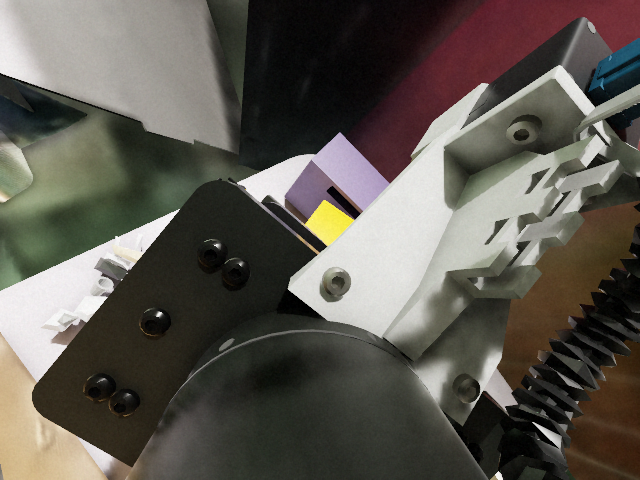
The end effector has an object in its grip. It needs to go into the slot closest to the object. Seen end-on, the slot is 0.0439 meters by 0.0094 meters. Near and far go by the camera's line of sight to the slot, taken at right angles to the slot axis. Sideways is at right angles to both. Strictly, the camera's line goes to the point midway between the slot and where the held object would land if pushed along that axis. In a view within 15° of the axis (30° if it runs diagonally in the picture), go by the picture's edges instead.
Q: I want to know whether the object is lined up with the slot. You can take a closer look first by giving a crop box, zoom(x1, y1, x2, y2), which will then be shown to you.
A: zoom(310, 150, 410, 250)
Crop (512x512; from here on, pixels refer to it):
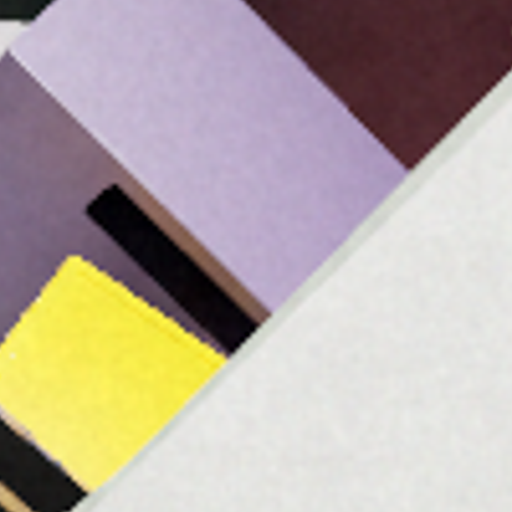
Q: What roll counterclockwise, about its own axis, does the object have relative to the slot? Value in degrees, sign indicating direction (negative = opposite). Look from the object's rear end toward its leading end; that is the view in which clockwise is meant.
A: +12
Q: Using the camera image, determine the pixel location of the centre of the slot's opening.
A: (205, 302)
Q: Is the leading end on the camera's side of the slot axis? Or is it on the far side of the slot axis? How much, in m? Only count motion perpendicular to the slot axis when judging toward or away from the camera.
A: 0.000 m
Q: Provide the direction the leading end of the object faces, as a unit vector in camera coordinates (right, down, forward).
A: [0.50, -0.71, 0.50]
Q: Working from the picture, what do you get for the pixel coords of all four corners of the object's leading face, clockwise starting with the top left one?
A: (73, 250), (298, 402), (285, 416), (65, 266)
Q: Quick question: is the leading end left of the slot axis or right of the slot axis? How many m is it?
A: 0.000 m
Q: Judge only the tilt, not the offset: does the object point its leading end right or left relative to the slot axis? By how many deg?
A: 3° left
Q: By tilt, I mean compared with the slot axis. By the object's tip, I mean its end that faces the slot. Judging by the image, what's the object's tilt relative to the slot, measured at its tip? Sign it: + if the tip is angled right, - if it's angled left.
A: -3°
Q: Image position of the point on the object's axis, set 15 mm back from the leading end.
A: (131, 406)
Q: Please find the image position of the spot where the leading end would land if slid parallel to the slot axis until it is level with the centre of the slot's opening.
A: (204, 302)
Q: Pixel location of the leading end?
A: (180, 333)
